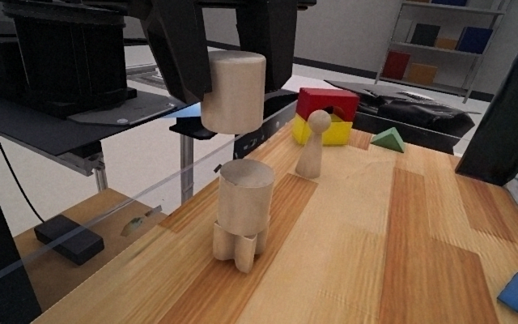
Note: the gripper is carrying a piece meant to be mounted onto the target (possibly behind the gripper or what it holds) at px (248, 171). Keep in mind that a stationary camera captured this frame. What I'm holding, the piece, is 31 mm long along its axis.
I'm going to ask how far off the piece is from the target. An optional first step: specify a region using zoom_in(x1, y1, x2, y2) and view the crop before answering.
zoom_in(150, 20, 350, 220)
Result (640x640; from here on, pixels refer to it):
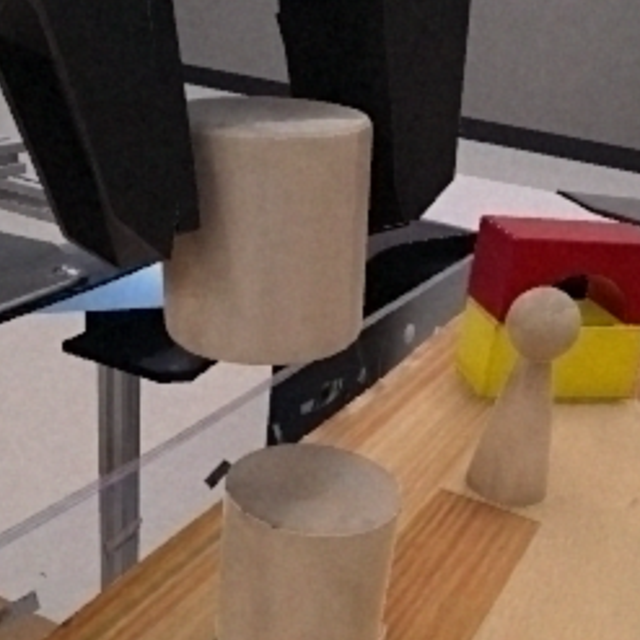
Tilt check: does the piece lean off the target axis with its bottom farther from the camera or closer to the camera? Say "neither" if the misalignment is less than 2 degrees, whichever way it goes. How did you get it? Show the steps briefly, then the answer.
Bottom at [264, 329]
30 mm back along its center line: [263, 116]
If it were straight, that would be at [281, 117]
The difference has a component of 0.7 px closer to the camera
At about 1.21 px/mm, that's 0.7 / 1.21 = 0.6 mm
Its tail end leans asin(0.6 / 30) = 1° that way, so its bottom points farther from the camera
So: neither
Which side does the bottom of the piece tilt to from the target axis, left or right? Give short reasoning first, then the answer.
Bottom at [264, 329]
30 mm back along its center line: [263, 116]
If it were straight, that would be at [281, 117]
The difference has a component of 17.2 px left
At about 7.59 px/mm, that's 17.2 / 7.59 = 2.3 mm
Its tail end leans asin(2.3 / 30) = 4° that way, so its bottom points right
So: right
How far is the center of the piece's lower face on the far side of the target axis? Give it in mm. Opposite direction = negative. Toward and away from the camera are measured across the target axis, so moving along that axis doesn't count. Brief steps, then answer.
Bottom at [264, 329], target at [314, 485]
Gap along the axis ≈ 24.7 mm
Pushed straight on, it lands at [253, 472]
Its miss has a component of 7.3 px farther from the camera
Scale that way ≈ 3.14 px/mm
Offset = 7.3 / 3.14 = 2.3 mm
So: 2.3
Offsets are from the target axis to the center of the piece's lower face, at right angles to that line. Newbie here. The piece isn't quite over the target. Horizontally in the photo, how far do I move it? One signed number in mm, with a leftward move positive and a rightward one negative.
-10.0 mm
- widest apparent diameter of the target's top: 179 px
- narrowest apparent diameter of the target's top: 90 px
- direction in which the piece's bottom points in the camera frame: [-0.04, 0.87, 0.49]
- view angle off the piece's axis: 68 degrees
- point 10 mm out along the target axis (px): [321, 430]
